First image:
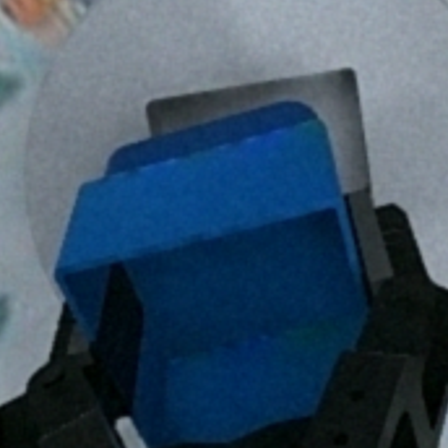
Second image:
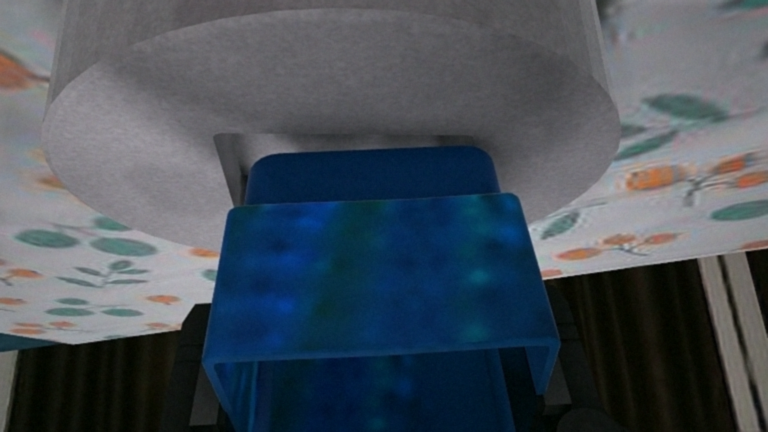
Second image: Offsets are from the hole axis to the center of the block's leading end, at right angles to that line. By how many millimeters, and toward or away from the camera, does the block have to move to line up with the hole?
2.8 mm away from the camera.
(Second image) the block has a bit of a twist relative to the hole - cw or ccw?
ccw
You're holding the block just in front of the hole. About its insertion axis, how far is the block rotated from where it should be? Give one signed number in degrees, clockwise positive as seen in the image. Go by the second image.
-6°
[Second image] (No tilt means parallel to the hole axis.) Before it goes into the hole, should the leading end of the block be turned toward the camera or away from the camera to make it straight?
toward
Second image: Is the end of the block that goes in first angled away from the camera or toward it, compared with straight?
away
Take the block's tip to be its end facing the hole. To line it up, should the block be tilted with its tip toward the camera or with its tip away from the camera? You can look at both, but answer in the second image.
Tilt it 23° with its tip toward the camera.
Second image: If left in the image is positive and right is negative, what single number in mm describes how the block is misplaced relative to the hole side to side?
-8.3 mm
